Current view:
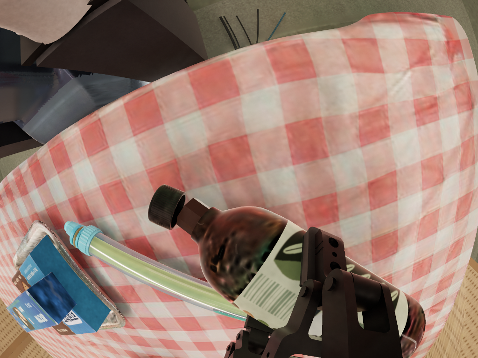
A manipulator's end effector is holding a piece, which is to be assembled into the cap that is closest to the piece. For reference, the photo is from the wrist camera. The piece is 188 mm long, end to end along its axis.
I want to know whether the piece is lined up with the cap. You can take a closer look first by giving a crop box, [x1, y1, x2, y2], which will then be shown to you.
[140, 140, 290, 290]
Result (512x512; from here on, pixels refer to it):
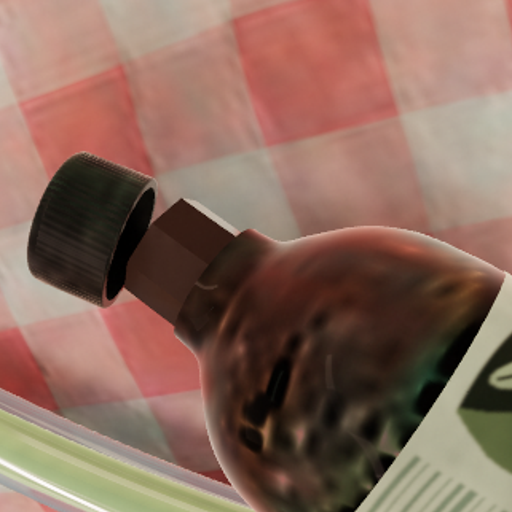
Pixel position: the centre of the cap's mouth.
[130, 244]
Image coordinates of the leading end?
[160, 243]
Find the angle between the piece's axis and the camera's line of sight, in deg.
71
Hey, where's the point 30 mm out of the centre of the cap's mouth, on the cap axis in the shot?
[269, 297]
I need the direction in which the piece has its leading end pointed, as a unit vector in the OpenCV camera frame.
[-0.82, -0.52, 0.22]
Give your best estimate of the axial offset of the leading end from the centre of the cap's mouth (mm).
5.7
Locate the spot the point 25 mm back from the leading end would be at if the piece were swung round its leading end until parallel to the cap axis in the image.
[276, 287]
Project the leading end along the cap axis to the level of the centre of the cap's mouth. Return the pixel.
[135, 233]
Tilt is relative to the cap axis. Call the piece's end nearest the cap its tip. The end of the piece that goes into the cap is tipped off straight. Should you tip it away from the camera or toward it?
toward
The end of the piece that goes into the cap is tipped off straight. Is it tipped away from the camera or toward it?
away
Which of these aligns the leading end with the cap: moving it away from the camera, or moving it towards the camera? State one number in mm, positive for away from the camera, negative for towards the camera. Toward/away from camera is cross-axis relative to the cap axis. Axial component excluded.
-0.2
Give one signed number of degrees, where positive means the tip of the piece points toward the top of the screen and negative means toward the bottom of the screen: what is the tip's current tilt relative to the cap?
14
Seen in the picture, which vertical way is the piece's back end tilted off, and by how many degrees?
Down, 14°
